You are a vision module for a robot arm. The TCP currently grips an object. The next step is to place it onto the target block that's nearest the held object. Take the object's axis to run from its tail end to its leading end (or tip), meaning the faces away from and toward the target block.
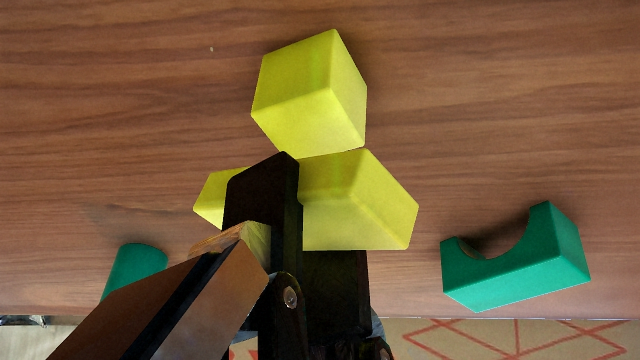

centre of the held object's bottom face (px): [308, 186]
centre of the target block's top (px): [308, 131]
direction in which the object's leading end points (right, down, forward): [0.28, -0.84, 0.46]
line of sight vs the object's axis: 63.6°
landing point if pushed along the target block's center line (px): [315, 127]
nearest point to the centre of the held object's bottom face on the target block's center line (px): [301, 190]

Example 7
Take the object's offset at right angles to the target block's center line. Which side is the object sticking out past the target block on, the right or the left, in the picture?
right

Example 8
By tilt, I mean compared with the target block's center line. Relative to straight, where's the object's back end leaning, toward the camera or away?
It's leaning away from the camera.

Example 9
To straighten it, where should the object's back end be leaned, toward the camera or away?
It should be leaned toward the camera.

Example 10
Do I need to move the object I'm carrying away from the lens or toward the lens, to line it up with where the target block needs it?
I need to move it away from the lens.

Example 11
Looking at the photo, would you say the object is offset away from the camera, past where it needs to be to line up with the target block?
No

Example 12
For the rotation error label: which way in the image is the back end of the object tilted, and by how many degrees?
Left, 10.8°

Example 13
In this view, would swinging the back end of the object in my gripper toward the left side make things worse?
Yes

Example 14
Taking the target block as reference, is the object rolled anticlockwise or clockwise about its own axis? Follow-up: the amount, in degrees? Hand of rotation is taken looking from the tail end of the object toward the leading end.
8.9° anticlockwise

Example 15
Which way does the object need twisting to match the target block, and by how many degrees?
Clockwise, 8.9°
